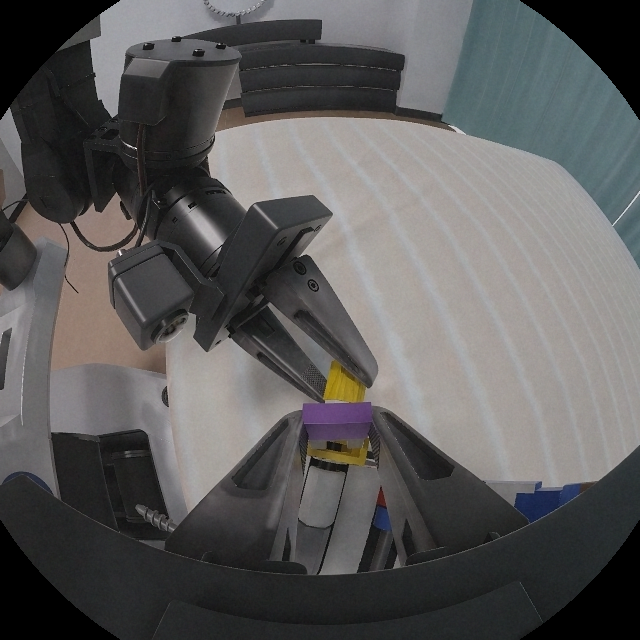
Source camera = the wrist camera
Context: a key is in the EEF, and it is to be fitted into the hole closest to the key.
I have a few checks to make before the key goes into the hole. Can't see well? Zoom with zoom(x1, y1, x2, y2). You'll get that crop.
zoom(280, 360, 400, 480)
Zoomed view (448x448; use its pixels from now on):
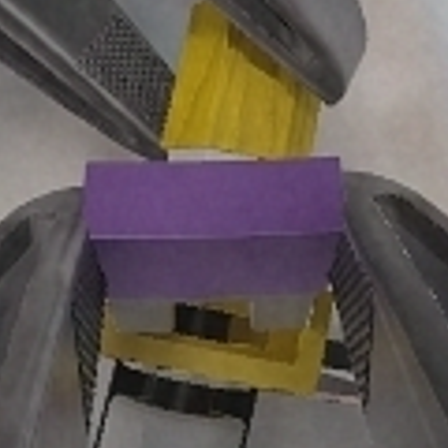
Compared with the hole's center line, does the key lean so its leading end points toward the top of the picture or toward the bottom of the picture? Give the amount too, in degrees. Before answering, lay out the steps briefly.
Leading end at [211, 324]
30 mm back along its center line: [213, 245]
If it were straight, that would be at [243, 333]
The difference has a component of 88.5 px toward the top of the picture
At about 9.61 px/mm, that's 88.5 / 9.61 = 9.2 mm
Its rear end leans asin(9.2 / 30) = 18° that way, so its leading end points toward the bottom of the picture
Answer: 18 degrees down
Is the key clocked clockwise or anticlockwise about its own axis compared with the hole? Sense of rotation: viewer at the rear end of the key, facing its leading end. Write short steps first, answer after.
Across its leading end, its midline runs from [124, 325] to [298, 321]
Matched to the hole, that would run from [126, 308] to [297, 338]
So it's rolled about 12° anticlockwise
Answer: anticlockwise
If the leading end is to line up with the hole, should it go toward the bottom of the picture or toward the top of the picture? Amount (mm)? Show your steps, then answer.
Leading end at [211, 324], hole at [209, 324]
Gap along the axis ≈ 3.1 mm
Pushed straight in, it lands at [208, 324]
Its miss has a component of 0.7 px toward the top of the picture
Scale that way ≈ 7.27 px/mm
Offset = 0.7 / 7.27 = 0.1 mm
Answer: 0.1 mm down
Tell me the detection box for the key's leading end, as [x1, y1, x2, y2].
[124, 312, 298, 335]
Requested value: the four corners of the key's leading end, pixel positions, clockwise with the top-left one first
[124, 315], [297, 312], [298, 331], [124, 335]
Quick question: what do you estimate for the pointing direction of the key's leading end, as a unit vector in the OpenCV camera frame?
[0.05, 0.69, 0.72]
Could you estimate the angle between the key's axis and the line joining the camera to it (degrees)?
16
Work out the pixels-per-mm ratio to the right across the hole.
7.5
